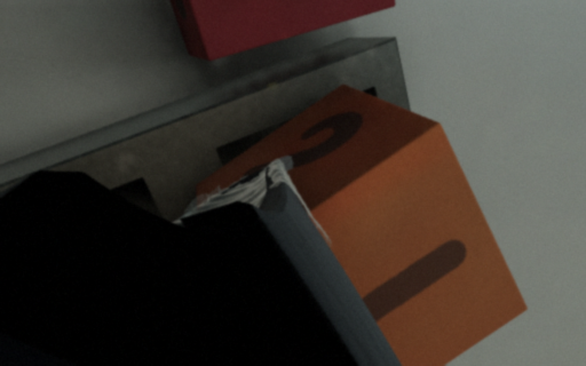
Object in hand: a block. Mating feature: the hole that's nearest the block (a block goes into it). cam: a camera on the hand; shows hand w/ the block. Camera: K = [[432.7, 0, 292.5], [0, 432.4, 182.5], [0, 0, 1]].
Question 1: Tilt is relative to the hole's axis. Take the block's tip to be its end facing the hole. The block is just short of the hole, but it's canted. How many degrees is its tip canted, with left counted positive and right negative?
-5°
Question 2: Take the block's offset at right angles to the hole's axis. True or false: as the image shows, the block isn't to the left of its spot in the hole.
False
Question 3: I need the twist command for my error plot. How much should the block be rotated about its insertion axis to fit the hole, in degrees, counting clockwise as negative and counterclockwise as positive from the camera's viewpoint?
-15°
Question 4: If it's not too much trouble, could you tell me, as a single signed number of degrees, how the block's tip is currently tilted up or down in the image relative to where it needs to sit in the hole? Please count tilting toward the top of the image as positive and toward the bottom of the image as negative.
+3°
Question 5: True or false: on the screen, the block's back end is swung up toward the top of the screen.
False
